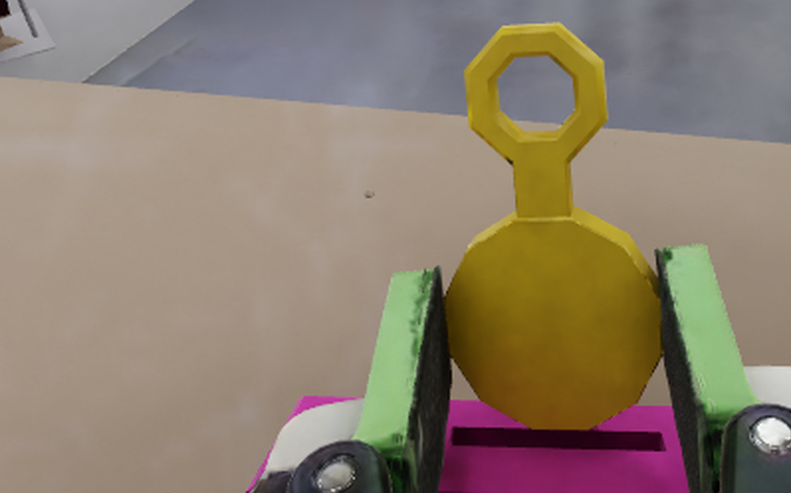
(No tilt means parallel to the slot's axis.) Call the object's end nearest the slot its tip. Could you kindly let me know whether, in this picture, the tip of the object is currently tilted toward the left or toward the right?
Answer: The tip is tilted toward the right.
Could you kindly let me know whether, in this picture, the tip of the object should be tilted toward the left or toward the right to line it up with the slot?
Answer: The tip should be tilted toward the left.
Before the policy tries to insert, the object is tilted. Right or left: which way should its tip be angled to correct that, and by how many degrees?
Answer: Left, 7 degrees
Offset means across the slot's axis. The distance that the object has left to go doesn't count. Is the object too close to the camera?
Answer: Yes.
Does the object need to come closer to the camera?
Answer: No.
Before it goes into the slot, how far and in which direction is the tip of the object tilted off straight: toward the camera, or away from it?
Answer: 6° away from the camera
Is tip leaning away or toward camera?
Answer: away
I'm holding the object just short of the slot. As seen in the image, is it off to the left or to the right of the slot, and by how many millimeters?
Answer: To the right, 1 mm
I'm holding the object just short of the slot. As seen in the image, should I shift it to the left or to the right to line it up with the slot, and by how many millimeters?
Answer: To the left, 1 mm
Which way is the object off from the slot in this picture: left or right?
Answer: right
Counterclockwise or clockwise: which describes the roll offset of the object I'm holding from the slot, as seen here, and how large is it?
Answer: Clockwise, 11°.
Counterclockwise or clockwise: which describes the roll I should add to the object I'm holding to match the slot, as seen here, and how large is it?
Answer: Counterclockwise, 11°.
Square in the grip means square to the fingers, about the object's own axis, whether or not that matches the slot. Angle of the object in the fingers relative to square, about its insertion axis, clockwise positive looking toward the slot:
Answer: +10°
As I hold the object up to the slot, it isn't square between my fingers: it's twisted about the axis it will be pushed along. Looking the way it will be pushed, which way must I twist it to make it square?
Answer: Counterclockwise
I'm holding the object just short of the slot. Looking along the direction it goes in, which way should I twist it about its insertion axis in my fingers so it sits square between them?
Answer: Counterclockwise
